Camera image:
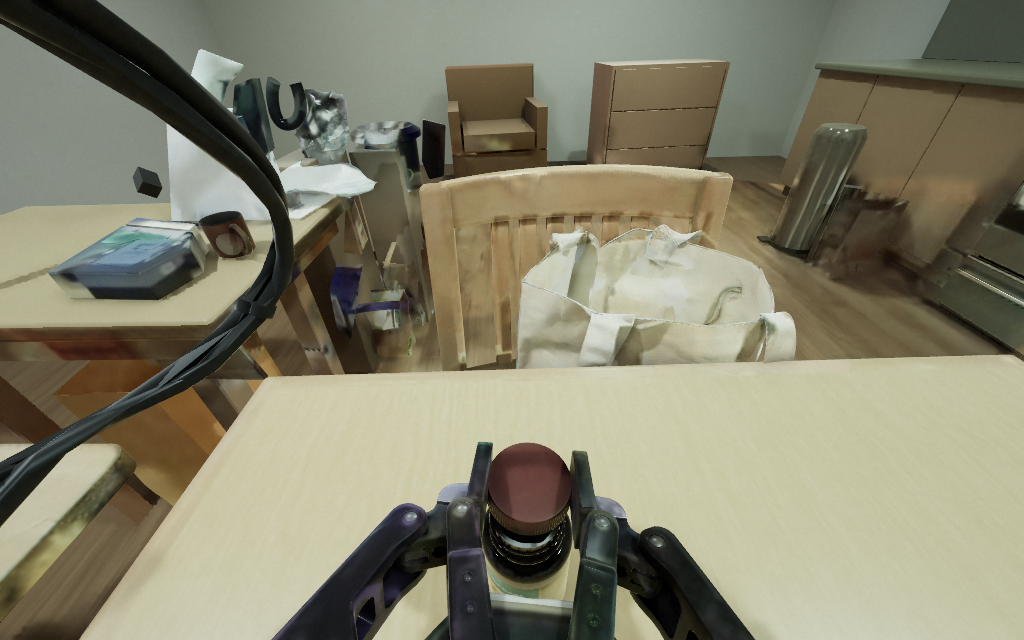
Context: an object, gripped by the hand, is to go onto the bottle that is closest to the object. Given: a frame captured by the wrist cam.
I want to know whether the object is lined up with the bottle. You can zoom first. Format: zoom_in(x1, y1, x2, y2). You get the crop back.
zoom_in(450, 440, 600, 590)
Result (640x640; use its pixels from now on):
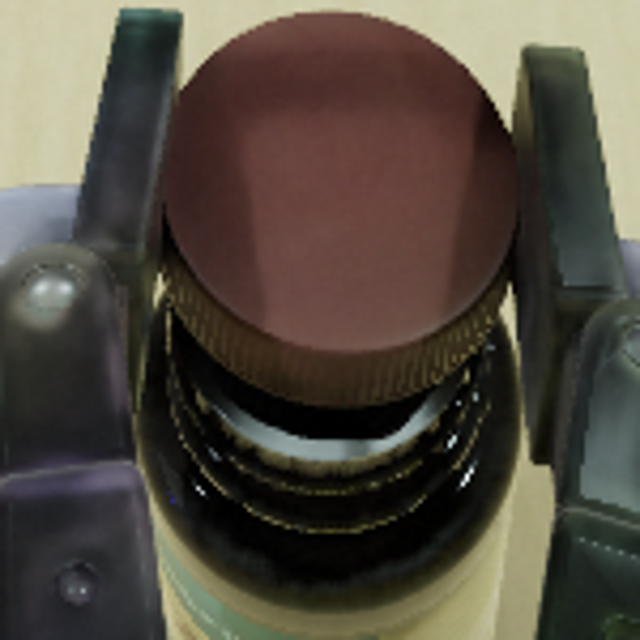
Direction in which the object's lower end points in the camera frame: [-0.04, 0.79, 0.61]
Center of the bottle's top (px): [325, 291]
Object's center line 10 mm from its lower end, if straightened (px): [333, 167]

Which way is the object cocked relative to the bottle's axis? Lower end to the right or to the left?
Left
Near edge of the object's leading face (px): [335, 408]
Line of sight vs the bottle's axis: 27 deg
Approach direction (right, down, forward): [0.03, 0.80, 0.60]
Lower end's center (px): [333, 215]
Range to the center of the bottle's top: 20.2 cm
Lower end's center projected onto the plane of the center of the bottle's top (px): [333, 230]
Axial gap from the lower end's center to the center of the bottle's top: 3.3 mm

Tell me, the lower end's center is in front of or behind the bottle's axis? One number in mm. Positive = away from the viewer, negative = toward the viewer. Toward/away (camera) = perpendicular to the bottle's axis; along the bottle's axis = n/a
7.1

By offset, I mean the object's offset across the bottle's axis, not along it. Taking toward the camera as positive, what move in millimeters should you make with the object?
7.1 mm
